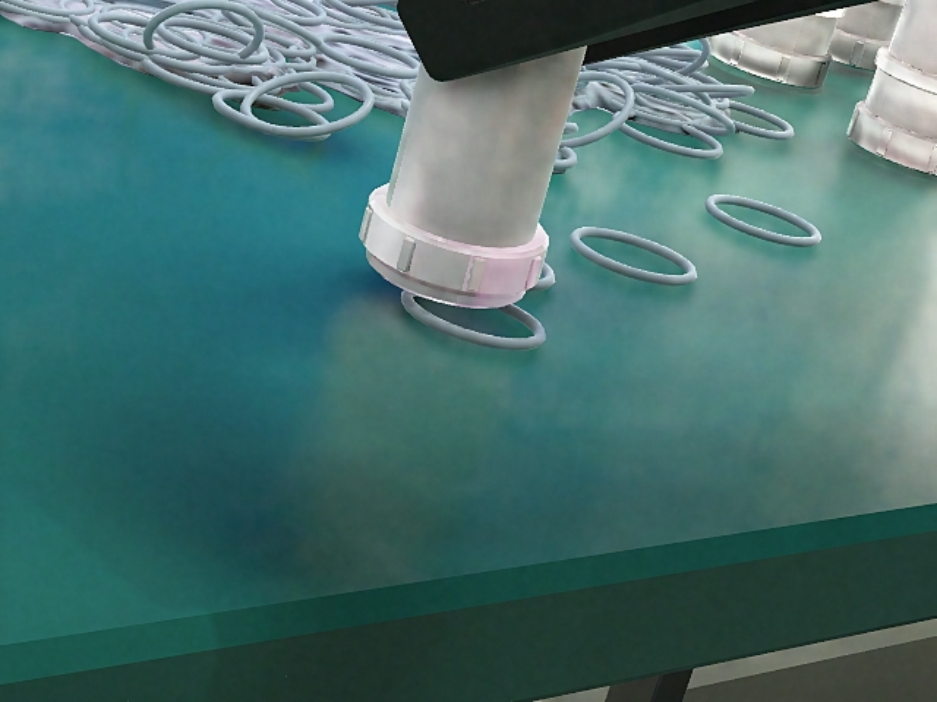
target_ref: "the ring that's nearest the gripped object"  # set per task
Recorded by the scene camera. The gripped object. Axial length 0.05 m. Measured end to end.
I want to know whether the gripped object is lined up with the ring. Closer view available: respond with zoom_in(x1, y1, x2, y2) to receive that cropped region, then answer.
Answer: zoom_in(220, 10, 590, 380)
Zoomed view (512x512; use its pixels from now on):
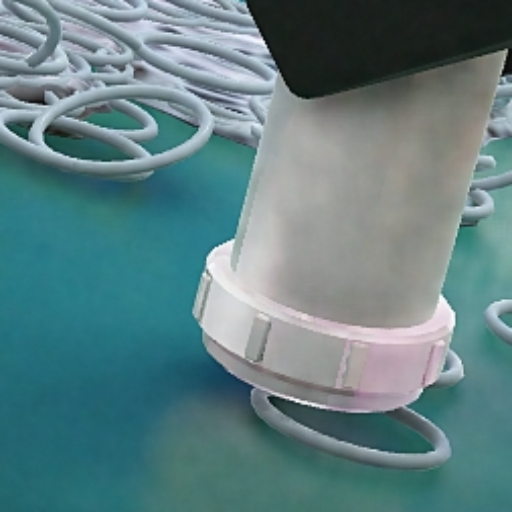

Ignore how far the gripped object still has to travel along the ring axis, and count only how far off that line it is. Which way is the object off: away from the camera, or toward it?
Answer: away

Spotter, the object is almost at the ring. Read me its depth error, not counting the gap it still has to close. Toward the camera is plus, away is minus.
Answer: -5 mm

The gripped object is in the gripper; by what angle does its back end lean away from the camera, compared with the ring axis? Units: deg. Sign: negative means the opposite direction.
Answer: -4

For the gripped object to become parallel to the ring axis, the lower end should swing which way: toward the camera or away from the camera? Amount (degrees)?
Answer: Toward, 4°

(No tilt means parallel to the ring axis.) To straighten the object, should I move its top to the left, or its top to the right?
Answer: Top to the right
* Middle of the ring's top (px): (353, 416)
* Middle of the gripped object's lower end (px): (311, 366)
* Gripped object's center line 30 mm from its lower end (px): (374, 129)
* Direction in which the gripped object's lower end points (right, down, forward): [-0.24, 0.90, 0.37]
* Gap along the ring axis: 3 mm
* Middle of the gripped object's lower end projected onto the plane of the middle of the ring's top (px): (304, 387)
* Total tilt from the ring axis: 5°
